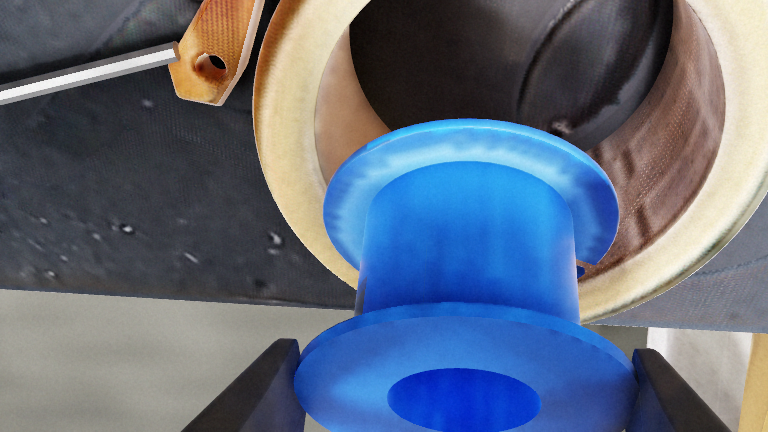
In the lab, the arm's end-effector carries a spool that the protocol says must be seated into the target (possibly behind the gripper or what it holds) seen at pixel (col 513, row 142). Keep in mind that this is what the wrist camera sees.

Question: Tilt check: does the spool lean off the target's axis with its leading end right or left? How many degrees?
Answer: right, 1 deg

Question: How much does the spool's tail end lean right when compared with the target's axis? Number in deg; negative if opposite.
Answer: -1

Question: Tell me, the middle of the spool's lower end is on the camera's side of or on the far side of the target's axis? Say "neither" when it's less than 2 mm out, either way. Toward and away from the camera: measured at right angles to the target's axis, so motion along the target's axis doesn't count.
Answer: neither

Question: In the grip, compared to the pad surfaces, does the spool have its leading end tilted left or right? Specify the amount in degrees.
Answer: 0 deg

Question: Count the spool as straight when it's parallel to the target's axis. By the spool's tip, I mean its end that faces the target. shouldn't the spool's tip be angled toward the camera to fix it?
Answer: no

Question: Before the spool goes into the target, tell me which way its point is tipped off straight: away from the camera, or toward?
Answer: Toward

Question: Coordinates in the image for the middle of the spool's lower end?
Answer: [468, 219]

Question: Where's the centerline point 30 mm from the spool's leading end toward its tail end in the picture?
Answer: [465, 378]

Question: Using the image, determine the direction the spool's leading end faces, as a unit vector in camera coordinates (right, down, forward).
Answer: [0.08, -0.79, 0.60]

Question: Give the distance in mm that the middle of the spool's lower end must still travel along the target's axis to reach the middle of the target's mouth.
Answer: 24.8 mm

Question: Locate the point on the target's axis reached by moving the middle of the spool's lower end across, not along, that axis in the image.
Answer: [518, 216]

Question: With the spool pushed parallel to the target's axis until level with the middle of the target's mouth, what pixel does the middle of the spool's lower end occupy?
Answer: [470, 146]
